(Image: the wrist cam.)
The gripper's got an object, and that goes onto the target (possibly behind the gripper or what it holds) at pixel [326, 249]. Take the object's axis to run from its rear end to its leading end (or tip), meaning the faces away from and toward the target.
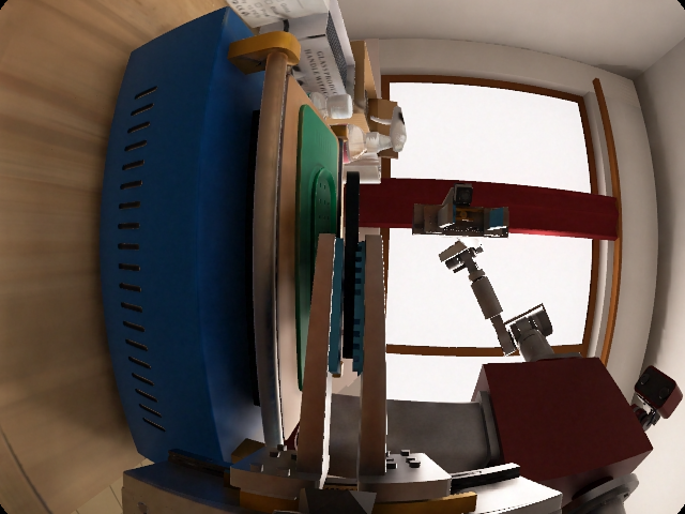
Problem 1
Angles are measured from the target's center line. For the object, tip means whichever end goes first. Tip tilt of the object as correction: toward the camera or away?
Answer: As correction, the tip should be tilted 9° away from the camera.
